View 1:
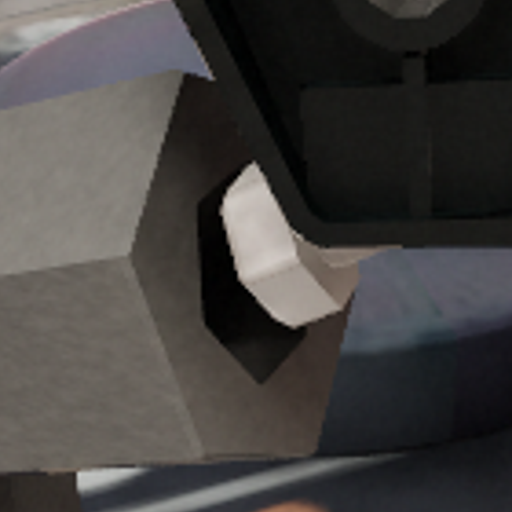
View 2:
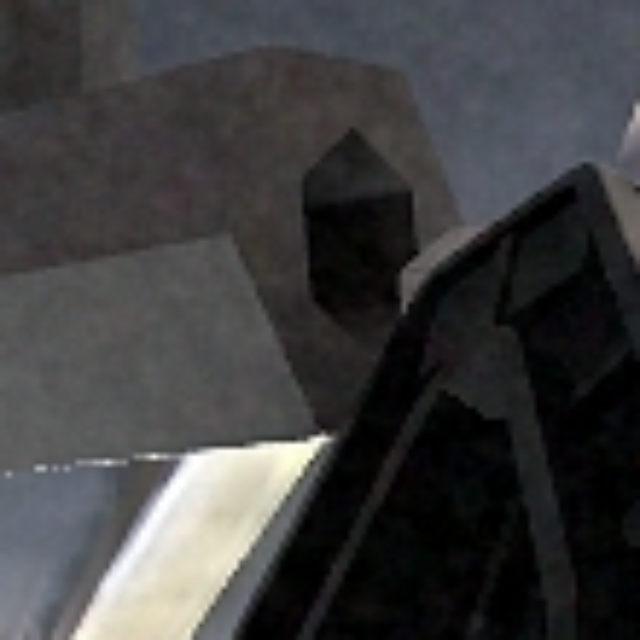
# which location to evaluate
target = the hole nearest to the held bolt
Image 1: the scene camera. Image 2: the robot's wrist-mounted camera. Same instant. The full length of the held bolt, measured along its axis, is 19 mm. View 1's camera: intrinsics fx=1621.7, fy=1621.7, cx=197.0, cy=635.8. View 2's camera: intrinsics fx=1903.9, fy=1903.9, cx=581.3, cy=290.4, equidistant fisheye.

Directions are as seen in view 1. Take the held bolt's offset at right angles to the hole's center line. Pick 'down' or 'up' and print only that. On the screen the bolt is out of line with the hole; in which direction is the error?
up
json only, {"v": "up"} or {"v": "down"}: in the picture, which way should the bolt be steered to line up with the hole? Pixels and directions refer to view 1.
{"v": "down"}
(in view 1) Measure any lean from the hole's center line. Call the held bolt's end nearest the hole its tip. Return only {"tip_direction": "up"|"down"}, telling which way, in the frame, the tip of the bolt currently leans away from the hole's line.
{"tip_direction": "down"}
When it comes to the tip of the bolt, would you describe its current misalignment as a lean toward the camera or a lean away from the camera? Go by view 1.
Toward
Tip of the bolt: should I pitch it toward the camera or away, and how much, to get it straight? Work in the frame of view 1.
Away, 8.1°
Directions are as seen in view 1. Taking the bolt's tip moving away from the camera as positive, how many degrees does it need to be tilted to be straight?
8.1°
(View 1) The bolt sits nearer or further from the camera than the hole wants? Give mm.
Nearer, 5.2 mm.
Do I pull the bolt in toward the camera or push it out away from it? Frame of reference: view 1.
Push it out away from the camera, 5.2 mm.
